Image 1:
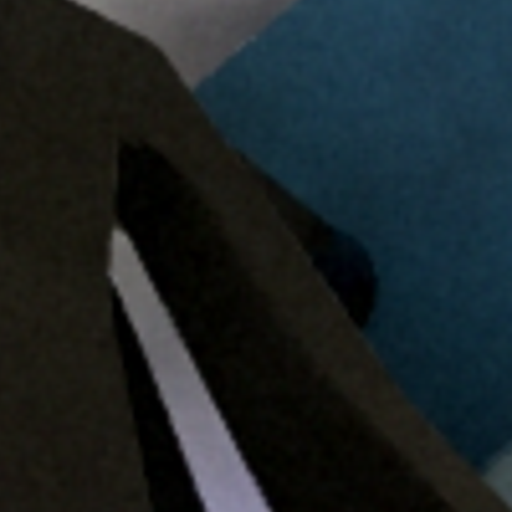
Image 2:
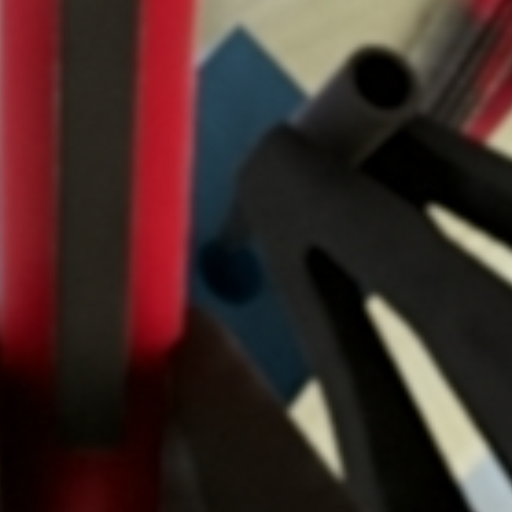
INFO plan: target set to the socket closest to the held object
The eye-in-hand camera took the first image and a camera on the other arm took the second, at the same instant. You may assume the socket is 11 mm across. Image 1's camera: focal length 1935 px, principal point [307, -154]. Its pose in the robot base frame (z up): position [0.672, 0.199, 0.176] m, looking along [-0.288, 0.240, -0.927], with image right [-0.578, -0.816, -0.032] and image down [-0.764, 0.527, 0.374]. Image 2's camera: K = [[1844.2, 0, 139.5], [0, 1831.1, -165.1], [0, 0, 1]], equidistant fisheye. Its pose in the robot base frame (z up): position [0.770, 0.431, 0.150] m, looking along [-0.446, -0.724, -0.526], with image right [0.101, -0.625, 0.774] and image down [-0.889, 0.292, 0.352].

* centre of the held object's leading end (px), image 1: [319, 239]
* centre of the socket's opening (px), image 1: [315, 294]
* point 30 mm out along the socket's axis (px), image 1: [96, 182]
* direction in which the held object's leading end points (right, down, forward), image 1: [0.67, 0.40, 0.63]
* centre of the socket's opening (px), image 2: [230, 270]
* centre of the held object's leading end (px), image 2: [224, 242]
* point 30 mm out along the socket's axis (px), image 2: [355, 185]
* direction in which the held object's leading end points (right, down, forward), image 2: [-0.33, 0.56, 0.76]
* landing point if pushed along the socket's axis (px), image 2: [223, 243]
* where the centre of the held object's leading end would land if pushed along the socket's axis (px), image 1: [321, 240]
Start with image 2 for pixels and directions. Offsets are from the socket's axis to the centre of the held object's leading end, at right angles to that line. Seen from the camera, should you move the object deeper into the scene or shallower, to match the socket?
Shallower
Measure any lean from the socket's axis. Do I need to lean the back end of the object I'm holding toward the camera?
No.
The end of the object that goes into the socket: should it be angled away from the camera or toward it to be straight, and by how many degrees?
Toward the camera, 11°
